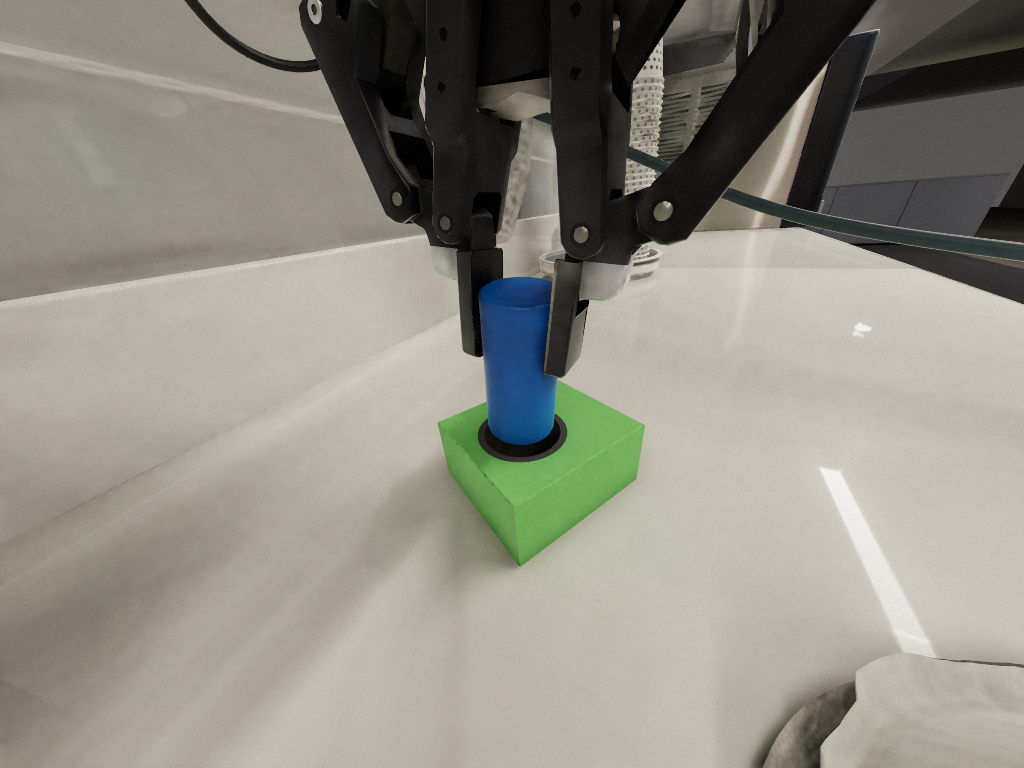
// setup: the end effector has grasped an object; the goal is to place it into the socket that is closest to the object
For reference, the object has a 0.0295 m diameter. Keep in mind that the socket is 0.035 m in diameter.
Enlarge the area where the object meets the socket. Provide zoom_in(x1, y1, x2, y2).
zoom_in(330, 240, 650, 560)
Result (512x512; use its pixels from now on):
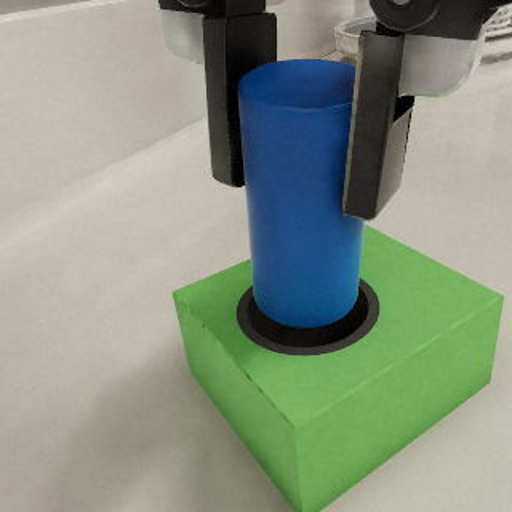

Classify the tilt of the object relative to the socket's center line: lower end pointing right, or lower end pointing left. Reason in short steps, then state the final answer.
Lower end at (305, 290)
50 mm back along its center line: (306, 127)
If it were straight, that would be at (292, 117)
The difference has a component of 13.1 px right
At about 4.36 px/mm, that's 13.1 / 4.36 = 3.0 mm
Its tail end leans asin(3.0 / 50) = 3° that way, so its lower end points left
=> Left

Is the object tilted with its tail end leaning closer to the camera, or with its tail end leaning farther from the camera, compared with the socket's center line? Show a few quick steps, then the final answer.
If it were straight, the object would be seen about 54° from end-on
It's seen about 47° from end-on
Its tail end leans 54 - 47 = 7° closer to the camera, so its lower end points farther from the camera
=> Closer

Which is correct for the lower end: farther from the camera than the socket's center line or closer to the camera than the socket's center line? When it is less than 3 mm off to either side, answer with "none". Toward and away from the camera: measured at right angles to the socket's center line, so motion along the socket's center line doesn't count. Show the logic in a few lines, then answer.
Lower end at (305, 290), socket at (307, 305)
Gap along the axis ≈ 5.2 mm
Pushed straight in, it lands at (306, 305)
Its miss has a component of 0.2 px farther from the camera
Scale that way ≈ 2.15 px/mm
Offset = 0.2 / 2.15 = 0.1 mm
=> none
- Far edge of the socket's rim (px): (304, 271)
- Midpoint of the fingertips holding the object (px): (303, 188)
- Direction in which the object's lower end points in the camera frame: [0.01, 0.80, 0.60]
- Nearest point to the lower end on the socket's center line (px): (306, 290)
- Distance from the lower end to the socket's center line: 0.3 mm
